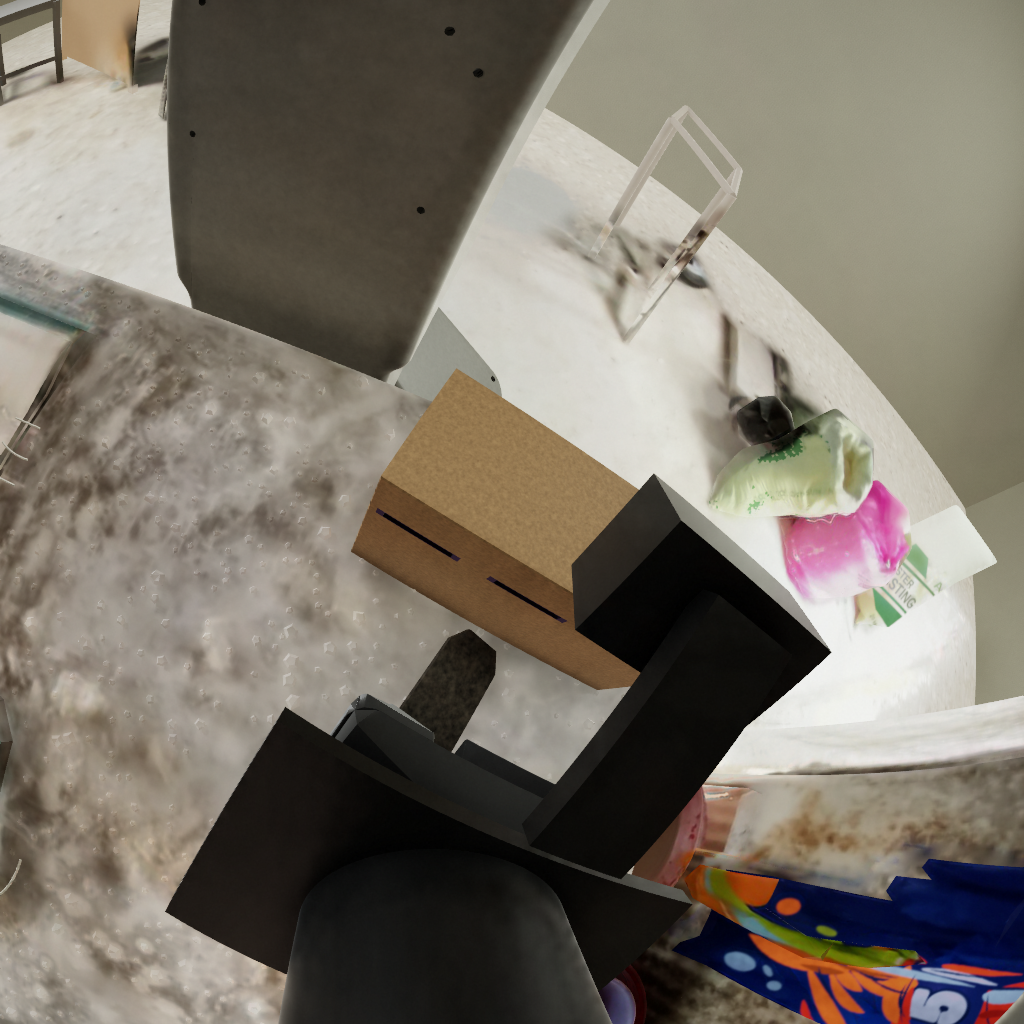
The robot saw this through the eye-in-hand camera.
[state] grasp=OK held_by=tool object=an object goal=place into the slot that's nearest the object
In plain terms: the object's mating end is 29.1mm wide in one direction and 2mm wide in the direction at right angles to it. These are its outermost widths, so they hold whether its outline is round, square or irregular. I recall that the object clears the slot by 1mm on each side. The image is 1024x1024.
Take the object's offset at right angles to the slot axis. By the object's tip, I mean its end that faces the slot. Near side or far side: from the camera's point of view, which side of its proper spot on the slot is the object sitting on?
Far side
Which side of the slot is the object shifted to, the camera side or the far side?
The far side, 10 mm.
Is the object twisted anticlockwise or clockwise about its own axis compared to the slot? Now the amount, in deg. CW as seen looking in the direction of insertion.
Clockwise, 19 degrees
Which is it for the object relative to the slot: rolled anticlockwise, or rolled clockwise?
Clockwise
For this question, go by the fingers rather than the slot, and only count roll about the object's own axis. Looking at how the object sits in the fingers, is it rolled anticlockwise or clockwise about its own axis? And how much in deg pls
Clockwise, 17 degrees
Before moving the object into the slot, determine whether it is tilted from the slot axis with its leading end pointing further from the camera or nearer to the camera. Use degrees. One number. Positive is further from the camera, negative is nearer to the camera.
0
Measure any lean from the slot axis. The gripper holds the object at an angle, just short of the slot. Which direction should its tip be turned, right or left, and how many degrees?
Left, 6 degrees
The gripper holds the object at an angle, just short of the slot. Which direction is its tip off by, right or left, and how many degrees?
Right, 6 degrees
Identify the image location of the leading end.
[482, 640]
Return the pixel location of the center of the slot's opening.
[527, 600]
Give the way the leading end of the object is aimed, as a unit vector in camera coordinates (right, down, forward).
[0.48, -0.73, 0.48]
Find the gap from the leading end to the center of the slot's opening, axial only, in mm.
20 mm
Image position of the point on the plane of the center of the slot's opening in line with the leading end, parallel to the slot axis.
[501, 598]
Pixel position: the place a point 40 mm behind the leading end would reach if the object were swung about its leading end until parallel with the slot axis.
[440, 729]
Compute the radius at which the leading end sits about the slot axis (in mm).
14 mm
